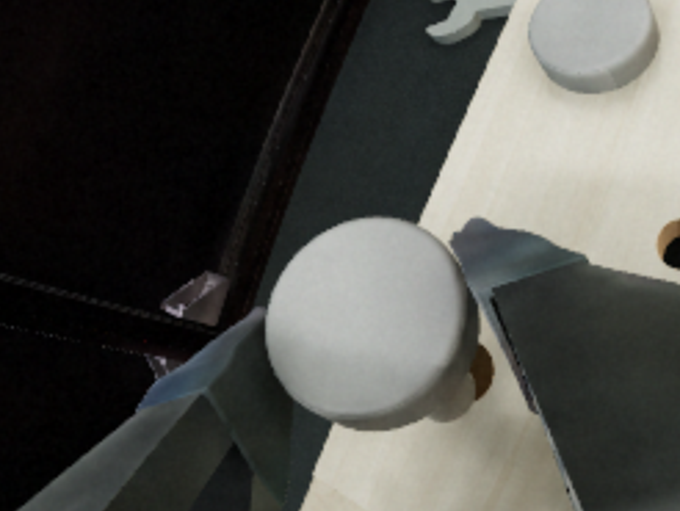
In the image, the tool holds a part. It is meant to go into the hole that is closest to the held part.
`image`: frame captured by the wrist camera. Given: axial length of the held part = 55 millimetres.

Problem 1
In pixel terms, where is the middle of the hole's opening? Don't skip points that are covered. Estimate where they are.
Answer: (464, 371)

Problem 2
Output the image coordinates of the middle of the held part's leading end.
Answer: (445, 392)

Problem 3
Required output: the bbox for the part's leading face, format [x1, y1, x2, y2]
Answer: [415, 362, 476, 422]

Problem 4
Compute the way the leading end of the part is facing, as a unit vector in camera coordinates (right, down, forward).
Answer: [0.29, 0.32, 0.90]

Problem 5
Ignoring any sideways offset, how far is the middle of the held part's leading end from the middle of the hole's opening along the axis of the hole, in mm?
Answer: 11 mm

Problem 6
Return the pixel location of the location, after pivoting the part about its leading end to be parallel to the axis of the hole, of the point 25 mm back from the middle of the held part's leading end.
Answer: (389, 381)

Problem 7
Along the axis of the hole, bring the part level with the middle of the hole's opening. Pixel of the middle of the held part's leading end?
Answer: (464, 395)

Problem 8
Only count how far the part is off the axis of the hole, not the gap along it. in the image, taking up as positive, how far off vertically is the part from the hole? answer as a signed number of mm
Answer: -6 mm

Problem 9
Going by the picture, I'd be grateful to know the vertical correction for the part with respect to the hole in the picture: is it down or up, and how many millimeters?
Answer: Up, 6 mm

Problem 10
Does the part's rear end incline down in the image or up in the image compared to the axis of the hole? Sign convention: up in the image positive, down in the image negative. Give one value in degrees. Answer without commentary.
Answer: +10.5

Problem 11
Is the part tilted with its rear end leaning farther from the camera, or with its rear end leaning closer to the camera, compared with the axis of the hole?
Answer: Closer

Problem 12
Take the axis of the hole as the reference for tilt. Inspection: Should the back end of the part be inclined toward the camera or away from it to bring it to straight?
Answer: The back end should be inclined 9.5° away from the camera.

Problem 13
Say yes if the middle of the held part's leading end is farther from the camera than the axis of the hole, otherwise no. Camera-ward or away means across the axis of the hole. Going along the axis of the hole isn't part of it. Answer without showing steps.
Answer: No

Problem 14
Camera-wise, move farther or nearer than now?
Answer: Farther
